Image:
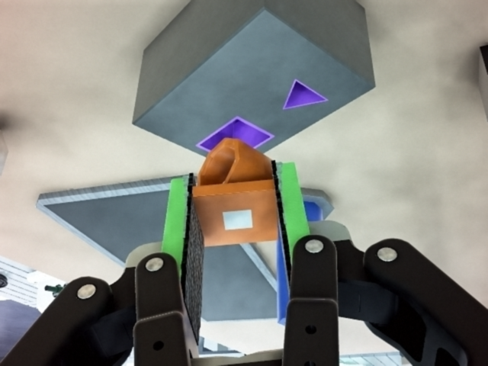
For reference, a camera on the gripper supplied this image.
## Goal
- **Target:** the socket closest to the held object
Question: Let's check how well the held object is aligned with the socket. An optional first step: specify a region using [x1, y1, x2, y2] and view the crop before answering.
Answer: [140, 50, 400, 310]
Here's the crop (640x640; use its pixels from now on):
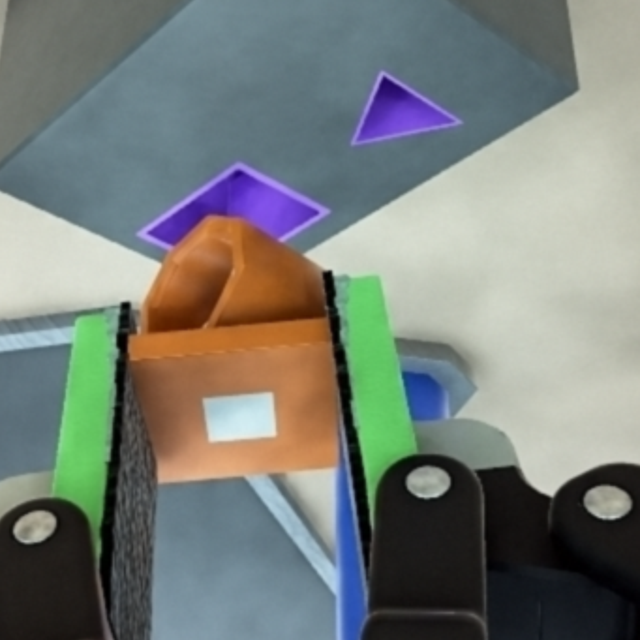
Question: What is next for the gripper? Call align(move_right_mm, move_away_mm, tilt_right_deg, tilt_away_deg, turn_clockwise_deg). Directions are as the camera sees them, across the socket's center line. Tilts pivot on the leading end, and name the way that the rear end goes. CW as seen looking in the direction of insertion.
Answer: align(0.0, 8.7, -4, 15, -1)
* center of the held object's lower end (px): (230, 259)
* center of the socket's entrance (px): (231, 223)
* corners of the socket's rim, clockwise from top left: (145, 233), (237, 168), (321, 212), (226, 270)
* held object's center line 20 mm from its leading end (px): (235, 348)
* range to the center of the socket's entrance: 21.3 cm
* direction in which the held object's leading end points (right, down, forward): [-0.06, -0.72, 0.69]
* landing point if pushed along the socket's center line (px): (232, 194)
